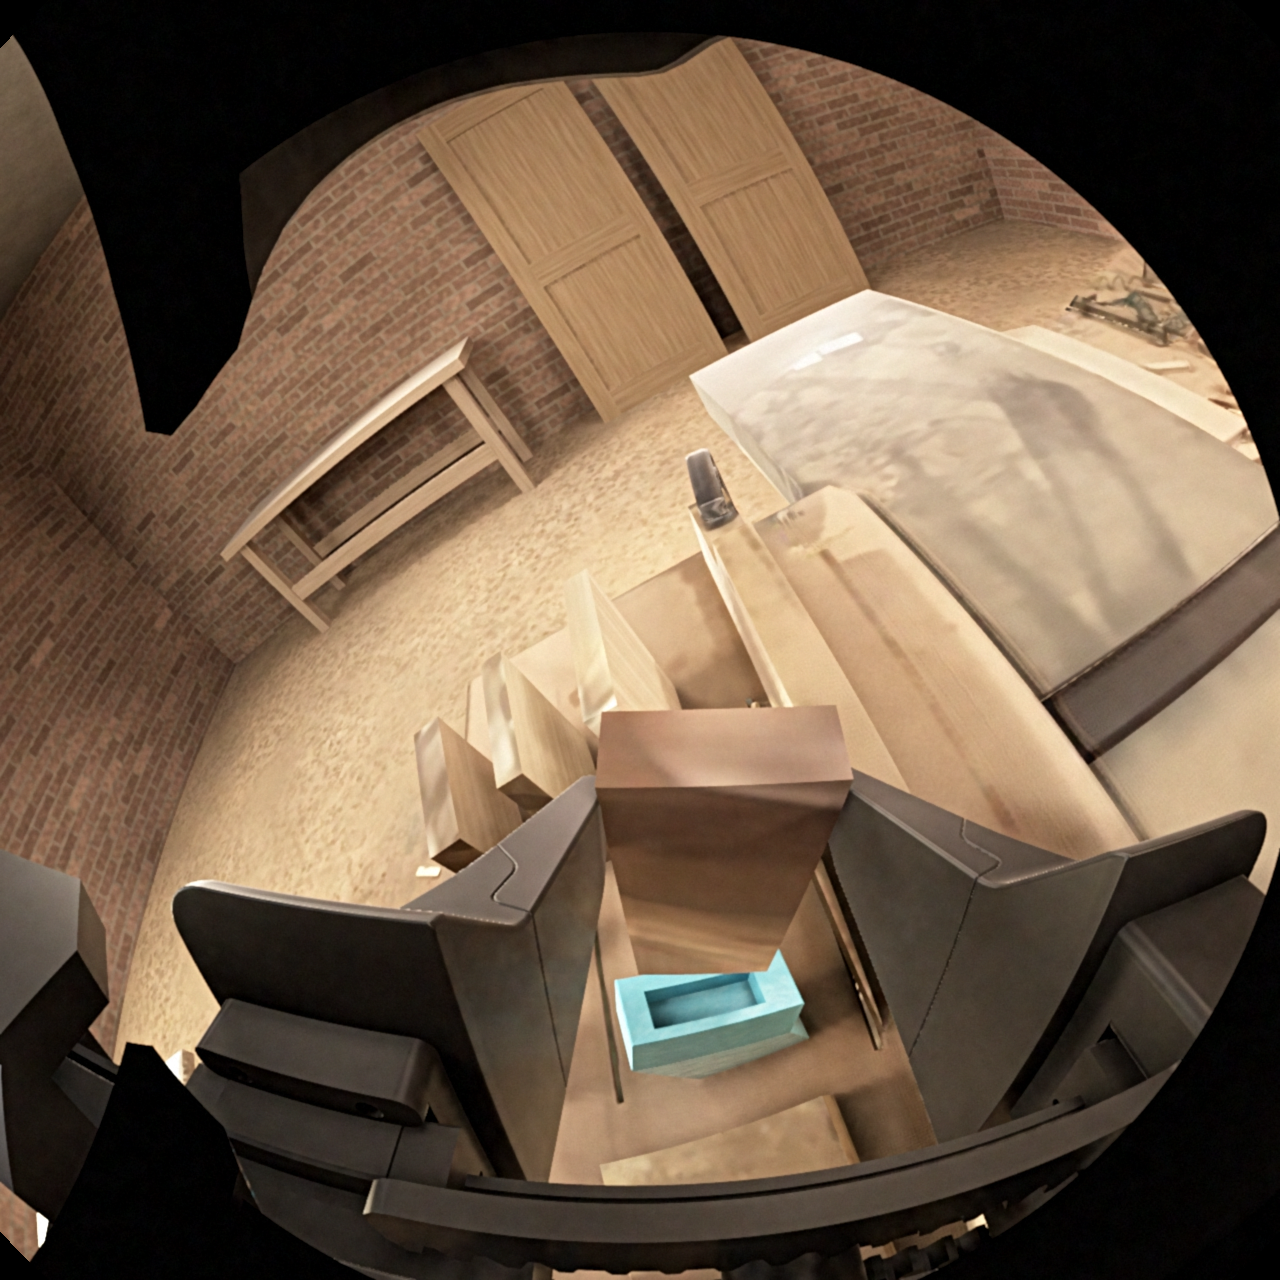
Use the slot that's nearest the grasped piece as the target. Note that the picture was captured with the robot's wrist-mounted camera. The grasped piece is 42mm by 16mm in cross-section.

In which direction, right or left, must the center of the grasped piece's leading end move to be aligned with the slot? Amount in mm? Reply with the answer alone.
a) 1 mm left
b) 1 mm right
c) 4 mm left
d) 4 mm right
d
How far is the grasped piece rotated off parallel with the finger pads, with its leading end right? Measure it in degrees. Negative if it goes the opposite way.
2
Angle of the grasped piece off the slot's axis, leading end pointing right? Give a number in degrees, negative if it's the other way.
0
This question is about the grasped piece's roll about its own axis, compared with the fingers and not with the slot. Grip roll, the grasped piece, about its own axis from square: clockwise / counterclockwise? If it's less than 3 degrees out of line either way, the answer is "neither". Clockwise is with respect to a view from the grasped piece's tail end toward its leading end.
neither
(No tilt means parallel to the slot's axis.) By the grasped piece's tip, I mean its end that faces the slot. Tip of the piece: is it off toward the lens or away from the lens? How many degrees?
Away from the lens, 15°
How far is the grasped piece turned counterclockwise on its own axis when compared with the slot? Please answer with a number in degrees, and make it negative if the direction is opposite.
-15
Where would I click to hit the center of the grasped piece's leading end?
[702, 952]
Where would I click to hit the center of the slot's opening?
[705, 998]
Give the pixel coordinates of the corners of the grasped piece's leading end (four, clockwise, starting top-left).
[639, 930], [763, 927], [767, 971], [638, 975]
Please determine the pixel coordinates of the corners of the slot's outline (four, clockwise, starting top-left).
[643, 991], [751, 967], [766, 1002], [654, 1029]
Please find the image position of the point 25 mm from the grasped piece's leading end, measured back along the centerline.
[705, 928]
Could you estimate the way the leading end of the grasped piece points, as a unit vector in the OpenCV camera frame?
[0.06, 0.72, 0.69]
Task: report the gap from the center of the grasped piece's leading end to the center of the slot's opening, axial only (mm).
33
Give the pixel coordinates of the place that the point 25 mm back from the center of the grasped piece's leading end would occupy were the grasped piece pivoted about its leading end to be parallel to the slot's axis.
[708, 910]
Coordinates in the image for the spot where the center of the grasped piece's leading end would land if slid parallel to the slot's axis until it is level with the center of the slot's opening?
[695, 996]
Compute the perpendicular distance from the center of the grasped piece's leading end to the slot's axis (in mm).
4
